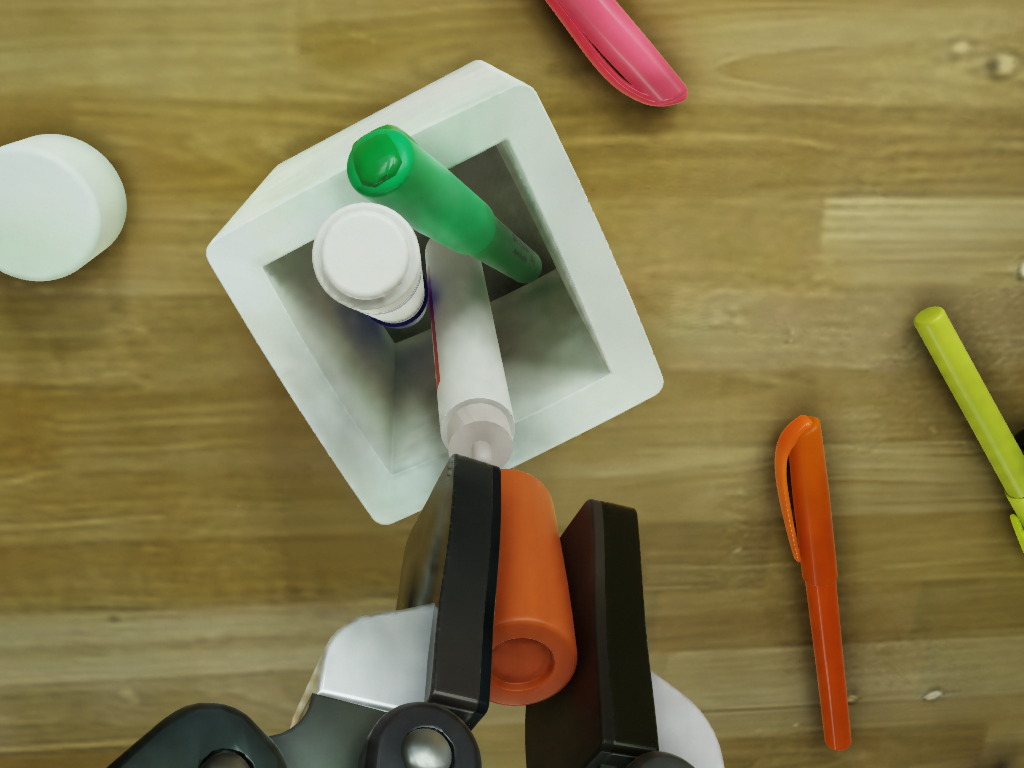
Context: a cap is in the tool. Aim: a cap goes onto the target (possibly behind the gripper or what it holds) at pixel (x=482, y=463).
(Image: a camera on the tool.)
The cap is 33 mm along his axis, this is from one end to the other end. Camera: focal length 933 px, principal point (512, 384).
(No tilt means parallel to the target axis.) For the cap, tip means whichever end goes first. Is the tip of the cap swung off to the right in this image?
Yes.
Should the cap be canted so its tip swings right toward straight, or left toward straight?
Left
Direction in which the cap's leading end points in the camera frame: [-0.07, -0.46, 0.88]
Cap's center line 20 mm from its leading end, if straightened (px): (515, 583)
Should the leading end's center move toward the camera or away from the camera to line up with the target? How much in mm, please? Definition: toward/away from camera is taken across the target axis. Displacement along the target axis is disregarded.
Away, 3.0 mm
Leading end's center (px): (502, 511)
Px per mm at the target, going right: 5.6
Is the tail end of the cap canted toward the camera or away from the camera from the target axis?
Away
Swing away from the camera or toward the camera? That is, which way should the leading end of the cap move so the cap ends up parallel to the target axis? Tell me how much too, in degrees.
Away, 6 deg
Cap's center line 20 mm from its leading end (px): (511, 596)
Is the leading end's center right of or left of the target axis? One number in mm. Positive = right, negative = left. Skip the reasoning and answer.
+1.9
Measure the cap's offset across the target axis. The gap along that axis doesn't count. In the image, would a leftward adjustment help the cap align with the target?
Yes
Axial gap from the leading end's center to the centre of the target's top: 23.6 mm
